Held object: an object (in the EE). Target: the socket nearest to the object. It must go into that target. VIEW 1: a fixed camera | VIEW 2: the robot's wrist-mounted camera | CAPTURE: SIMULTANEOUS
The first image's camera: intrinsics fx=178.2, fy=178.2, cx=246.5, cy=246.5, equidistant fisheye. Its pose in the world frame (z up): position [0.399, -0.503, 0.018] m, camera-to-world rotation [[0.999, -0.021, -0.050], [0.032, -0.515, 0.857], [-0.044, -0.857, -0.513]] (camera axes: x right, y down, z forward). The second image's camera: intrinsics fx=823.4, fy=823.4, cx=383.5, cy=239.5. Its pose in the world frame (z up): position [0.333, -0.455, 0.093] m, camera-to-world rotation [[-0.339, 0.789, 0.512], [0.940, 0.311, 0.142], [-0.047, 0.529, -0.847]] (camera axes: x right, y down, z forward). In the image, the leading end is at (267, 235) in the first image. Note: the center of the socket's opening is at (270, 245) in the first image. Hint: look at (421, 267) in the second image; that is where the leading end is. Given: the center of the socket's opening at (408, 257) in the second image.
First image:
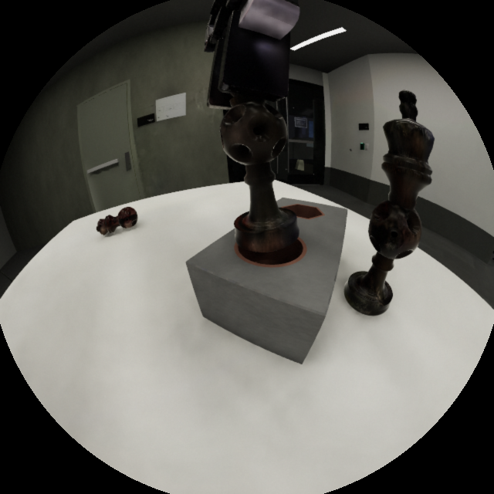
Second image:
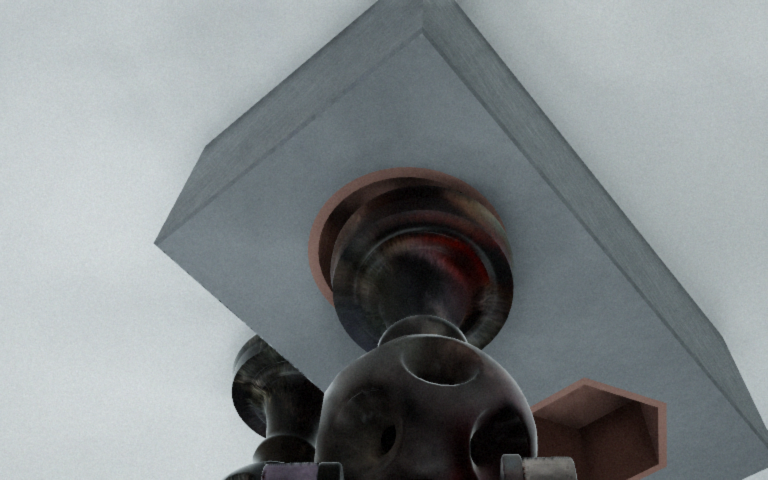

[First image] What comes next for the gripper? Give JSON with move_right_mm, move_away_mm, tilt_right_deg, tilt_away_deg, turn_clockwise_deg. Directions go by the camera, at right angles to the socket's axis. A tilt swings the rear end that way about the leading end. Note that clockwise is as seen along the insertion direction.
{"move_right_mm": 1.7, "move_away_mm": -1.9, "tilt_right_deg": 7, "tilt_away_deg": 2, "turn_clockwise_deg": 0}
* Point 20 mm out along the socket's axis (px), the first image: (271, 204)
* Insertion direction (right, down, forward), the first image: [0.04, 0.86, 0.51]
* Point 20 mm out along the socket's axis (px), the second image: (405, 329)
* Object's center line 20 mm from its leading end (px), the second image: (423, 330)
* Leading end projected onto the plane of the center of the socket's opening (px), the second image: (422, 253)
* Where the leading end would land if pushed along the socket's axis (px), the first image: (267, 243)
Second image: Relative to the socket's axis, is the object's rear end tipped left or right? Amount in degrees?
1° right
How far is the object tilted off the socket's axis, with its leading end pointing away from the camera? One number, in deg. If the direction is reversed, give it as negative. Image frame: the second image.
7
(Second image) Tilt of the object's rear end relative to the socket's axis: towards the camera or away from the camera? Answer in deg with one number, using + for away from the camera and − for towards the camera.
-7
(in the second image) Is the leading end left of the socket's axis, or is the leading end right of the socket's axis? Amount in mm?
2.4 mm right
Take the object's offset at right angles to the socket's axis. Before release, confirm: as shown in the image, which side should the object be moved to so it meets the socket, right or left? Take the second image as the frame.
Left
